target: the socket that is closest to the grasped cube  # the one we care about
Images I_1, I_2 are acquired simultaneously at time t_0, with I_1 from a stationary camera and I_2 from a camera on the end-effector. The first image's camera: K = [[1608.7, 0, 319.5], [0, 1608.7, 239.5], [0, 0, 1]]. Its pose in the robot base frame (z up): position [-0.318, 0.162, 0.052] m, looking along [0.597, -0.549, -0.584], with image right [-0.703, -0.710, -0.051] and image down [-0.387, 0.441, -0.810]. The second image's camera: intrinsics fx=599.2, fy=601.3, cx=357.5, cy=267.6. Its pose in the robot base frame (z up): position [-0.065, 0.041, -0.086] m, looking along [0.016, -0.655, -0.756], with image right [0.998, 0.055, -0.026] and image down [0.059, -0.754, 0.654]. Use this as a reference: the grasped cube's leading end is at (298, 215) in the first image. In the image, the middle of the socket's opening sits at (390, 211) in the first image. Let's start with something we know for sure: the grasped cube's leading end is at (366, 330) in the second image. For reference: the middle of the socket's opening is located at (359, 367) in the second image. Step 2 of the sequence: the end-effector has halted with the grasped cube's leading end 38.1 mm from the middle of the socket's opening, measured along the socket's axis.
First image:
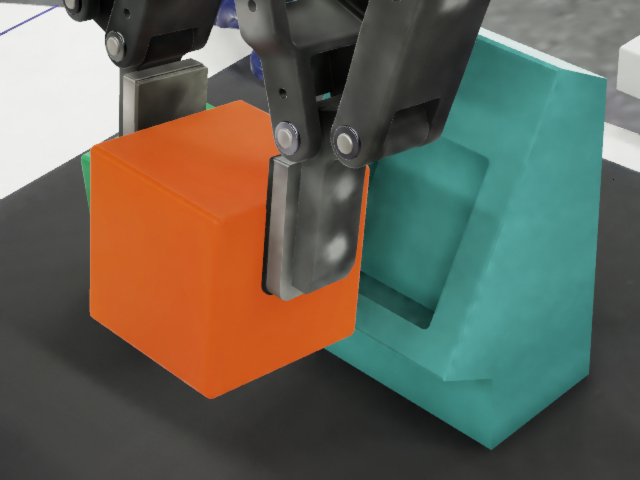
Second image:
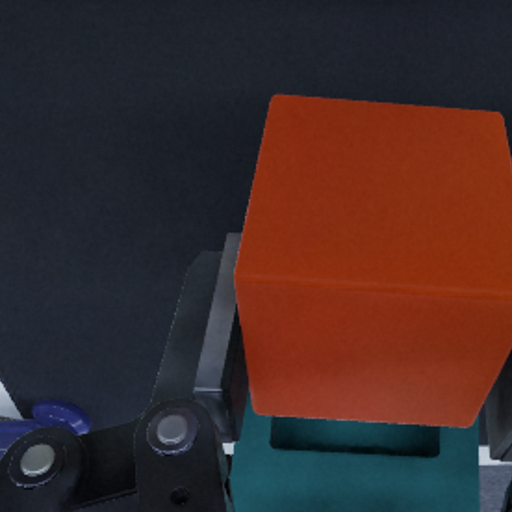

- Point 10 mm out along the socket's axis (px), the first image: (368, 209)
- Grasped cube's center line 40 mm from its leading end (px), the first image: (179, 260)
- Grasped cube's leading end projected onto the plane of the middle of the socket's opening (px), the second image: (360, 356)
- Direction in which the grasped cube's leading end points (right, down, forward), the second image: [-0.07, 0.63, 0.77]
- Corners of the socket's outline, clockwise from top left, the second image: (284, 282), (441, 292), (440, 458), (268, 448)
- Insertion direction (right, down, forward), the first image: [0.64, 0.03, 0.77]

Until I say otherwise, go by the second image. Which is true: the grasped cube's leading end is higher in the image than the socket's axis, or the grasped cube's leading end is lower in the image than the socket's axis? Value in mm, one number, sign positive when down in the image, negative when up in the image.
-3.1

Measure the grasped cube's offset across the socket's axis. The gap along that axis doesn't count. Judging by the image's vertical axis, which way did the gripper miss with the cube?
Up

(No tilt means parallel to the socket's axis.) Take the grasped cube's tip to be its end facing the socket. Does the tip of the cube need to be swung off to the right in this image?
Yes.

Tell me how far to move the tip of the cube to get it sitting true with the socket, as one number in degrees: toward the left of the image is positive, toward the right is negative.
-2°
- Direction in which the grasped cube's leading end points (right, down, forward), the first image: [0.72, -0.29, 0.63]

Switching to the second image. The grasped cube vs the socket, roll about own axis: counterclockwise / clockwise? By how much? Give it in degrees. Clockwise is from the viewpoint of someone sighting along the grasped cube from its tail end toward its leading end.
0°

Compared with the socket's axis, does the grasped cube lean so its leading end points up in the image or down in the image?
Down
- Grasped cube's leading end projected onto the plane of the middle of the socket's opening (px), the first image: (386, 221)
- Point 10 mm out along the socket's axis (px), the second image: (360, 361)
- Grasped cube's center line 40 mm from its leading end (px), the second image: (383, 217)

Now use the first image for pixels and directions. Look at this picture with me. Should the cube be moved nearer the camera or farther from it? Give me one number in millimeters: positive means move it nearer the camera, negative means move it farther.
+1.2 mm
